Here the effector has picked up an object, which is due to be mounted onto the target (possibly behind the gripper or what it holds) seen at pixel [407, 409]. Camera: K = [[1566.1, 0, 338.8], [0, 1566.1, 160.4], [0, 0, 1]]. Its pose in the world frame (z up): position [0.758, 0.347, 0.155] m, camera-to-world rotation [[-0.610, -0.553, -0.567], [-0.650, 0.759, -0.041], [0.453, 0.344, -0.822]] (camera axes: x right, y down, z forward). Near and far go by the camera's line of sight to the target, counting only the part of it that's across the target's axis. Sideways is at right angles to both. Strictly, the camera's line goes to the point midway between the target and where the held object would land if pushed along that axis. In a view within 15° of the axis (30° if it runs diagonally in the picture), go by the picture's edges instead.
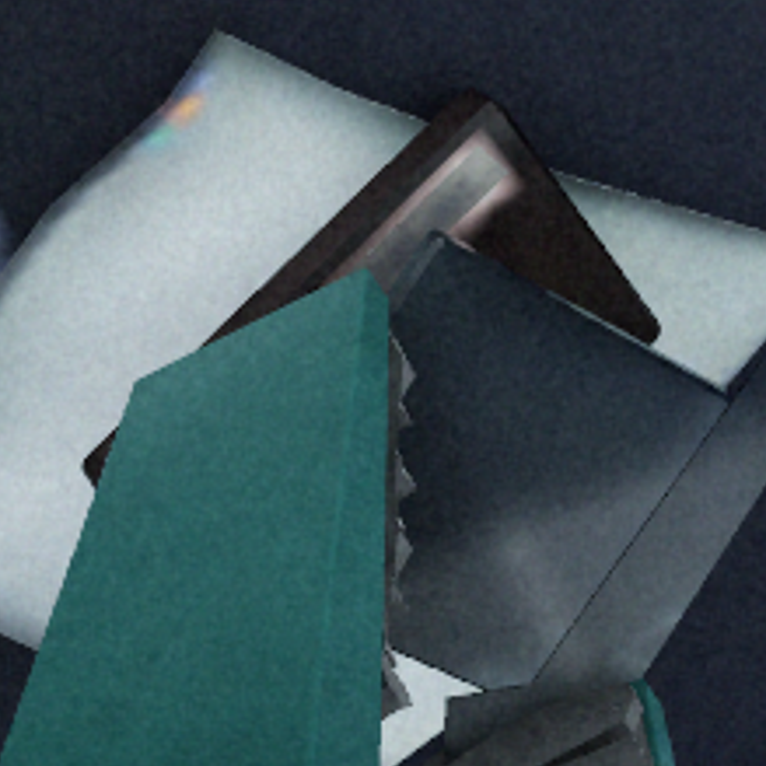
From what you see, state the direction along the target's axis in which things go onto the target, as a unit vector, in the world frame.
[0.00, 0.00, -1.00]
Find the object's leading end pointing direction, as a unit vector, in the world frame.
[-0.23, -0.15, -0.96]
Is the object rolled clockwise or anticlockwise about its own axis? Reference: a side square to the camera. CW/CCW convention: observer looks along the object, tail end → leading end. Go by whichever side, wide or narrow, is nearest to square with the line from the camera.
Anticlockwise
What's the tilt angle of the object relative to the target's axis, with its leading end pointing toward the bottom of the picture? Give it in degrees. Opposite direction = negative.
-10
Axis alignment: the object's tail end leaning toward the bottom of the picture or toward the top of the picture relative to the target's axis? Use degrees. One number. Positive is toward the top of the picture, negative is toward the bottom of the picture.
-10
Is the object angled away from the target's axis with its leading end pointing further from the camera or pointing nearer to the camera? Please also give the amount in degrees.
13 degrees further
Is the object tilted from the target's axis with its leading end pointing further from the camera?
Yes
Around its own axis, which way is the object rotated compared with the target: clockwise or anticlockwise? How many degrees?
19 degrees anticlockwise
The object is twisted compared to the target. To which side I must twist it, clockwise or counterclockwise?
Clockwise
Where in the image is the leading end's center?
[473, 471]
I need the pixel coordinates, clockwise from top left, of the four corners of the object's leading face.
[430, 222], [727, 387], [511, 690], [209, 557]
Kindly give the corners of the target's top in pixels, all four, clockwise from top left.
[92, 498], [500, 97], [672, 334], [323, 689]
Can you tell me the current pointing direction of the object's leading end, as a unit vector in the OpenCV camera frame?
[-0.20, -0.32, 0.93]
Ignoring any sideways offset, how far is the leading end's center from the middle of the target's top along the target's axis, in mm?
13.3 mm
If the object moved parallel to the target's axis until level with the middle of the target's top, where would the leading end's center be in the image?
[405, 405]
